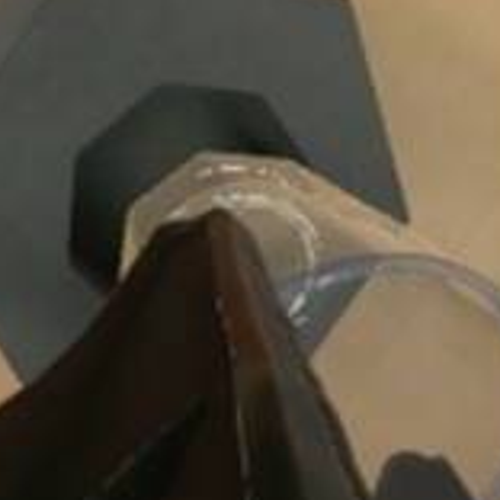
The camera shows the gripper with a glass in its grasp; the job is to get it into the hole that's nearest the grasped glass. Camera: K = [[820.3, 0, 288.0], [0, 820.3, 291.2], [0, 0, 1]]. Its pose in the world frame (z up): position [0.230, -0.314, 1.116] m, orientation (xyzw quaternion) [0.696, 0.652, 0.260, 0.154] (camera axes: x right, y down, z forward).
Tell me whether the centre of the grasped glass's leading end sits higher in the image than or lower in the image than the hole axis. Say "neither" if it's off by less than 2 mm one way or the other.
Lower

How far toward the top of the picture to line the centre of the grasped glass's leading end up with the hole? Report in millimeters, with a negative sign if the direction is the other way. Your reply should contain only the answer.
7.5

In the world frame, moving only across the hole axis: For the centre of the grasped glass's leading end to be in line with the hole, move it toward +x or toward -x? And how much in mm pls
7.8 mm -x

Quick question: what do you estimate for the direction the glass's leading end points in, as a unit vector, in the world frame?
[0.09, -0.17, -0.98]

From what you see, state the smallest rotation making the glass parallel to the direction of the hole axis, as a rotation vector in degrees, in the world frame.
[-7, -4, 0]

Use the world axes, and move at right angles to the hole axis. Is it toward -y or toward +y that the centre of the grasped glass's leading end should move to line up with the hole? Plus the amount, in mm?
3.5 mm -y

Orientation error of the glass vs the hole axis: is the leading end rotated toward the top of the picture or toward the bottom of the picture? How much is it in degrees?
4 degrees up

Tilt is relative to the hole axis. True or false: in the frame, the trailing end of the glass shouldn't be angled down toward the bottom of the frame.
True

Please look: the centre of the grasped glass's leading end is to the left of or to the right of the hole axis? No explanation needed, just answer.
Right

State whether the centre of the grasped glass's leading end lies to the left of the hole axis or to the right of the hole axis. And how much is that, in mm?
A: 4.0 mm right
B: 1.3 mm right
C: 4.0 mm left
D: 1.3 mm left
A
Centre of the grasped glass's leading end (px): (226, 253)
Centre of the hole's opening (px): (196, 213)
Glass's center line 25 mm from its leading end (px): (261, 306)
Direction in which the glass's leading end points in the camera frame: [-0.33, -0.45, 0.83]
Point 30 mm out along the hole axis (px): (251, 258)
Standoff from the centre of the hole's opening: 7.2 mm
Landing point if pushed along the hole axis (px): (214, 243)
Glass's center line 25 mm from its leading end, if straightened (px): (275, 295)
